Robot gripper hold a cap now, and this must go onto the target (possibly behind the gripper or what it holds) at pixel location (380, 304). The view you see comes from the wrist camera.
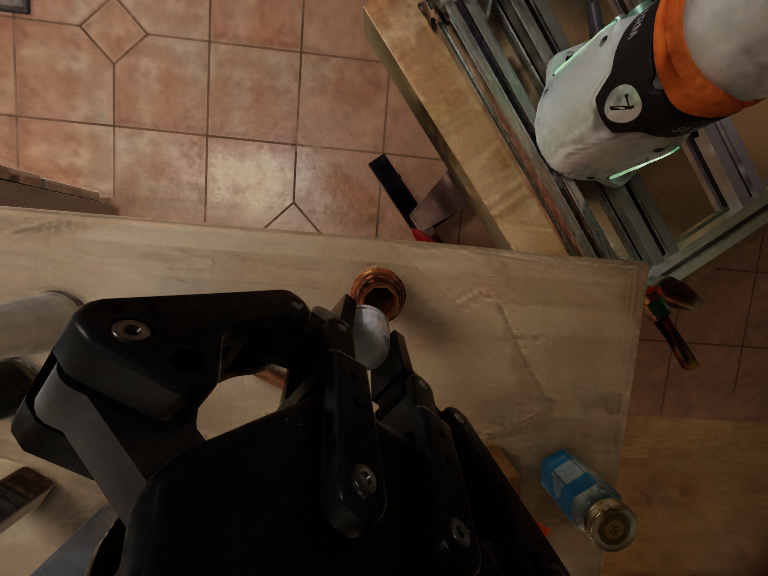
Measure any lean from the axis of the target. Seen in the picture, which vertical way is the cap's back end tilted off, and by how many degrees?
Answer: Down, 14°

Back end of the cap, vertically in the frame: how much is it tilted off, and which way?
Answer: 14°, down

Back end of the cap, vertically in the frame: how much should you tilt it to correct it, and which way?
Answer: 14°, up

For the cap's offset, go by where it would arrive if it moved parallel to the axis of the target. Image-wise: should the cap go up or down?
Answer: Up

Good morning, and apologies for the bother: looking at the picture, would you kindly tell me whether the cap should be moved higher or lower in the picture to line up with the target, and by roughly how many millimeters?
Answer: Higher, by 11.3 mm

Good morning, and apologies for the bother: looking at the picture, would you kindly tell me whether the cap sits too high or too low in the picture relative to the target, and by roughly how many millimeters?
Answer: Too low, by 11.3 mm

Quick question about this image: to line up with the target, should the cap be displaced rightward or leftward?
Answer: It should be displaced rightward.

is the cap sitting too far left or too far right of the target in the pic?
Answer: too far left

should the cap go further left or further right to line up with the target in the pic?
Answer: further right
